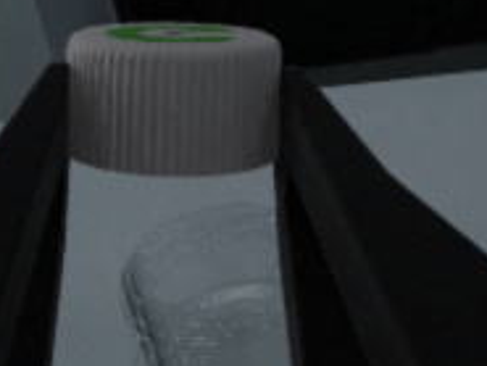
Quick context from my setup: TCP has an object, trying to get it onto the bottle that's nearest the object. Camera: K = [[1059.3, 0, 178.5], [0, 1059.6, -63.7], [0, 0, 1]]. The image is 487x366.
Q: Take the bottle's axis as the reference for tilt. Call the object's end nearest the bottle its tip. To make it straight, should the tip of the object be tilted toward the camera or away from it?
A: The tip should be tilted 11° away from the camera.
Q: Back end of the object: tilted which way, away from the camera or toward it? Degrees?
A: Away from the camera, 11°
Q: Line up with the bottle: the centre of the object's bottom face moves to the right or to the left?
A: Right
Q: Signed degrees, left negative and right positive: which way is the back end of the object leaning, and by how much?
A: +17°
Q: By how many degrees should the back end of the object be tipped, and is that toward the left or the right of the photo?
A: 17°, toward the left.
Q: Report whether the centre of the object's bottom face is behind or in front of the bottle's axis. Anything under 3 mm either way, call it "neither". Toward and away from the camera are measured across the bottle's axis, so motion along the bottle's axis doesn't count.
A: neither
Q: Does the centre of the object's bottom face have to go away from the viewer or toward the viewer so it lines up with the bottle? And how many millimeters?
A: Toward, 0.2 mm
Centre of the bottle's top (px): (208,251)
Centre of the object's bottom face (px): (172,149)
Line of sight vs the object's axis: 77 degrees
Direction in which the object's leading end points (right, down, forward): [-0.02, 1.00, 0.03]
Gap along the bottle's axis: 17.6 mm
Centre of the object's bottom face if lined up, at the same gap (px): (178,148)
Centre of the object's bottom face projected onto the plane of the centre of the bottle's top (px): (202,252)
